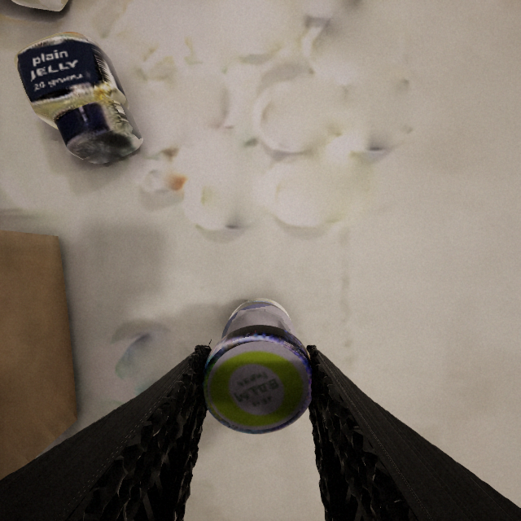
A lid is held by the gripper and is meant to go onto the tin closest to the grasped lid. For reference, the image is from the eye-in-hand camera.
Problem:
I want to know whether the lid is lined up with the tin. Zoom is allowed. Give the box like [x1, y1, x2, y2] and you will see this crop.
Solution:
[140, 260, 320, 440]
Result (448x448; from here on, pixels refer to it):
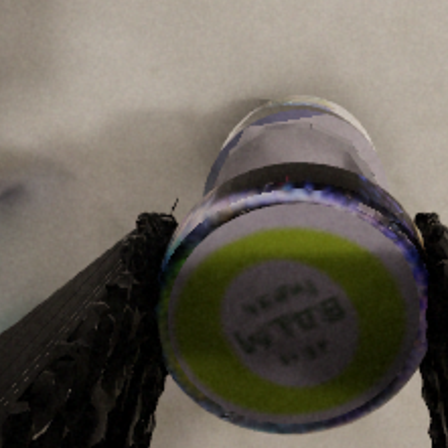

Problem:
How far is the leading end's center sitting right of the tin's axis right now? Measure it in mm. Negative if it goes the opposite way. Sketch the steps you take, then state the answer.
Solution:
Leading end at [293, 286], tin at [294, 214]
Gap along the axis ≈ 27.4 mm
Pushed straight on, it lands at [295, 216]
Its miss has a component of 0.7 px right
Scale that way ≈ 5.01 px/mm
Offset = 0.7 / 5.01 = 0.1 mm
Answer: 0.1

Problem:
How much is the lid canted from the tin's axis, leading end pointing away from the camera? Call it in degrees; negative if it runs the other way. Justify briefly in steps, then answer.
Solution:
Leading end at [293, 286]
10 mm back along its center line: [291, 337]
If it were straight, that would be at [292, 324]
The difference has a component of 14.0 px farther from the camera
At about 7.35 px/mm, that's 14.0 / 7.35 = 1.9 mm
Its tail end leans asin(1.9 / 10) = 11° that way, so its leading end points closer to the camera
Answer: -11

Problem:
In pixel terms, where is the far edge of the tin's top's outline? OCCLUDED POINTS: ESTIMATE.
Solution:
[292, 303]

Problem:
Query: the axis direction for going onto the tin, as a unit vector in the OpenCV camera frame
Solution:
[0.00, -0.02, 1.00]

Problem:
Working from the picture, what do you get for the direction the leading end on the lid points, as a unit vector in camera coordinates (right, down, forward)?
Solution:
[0.02, -0.21, 0.98]
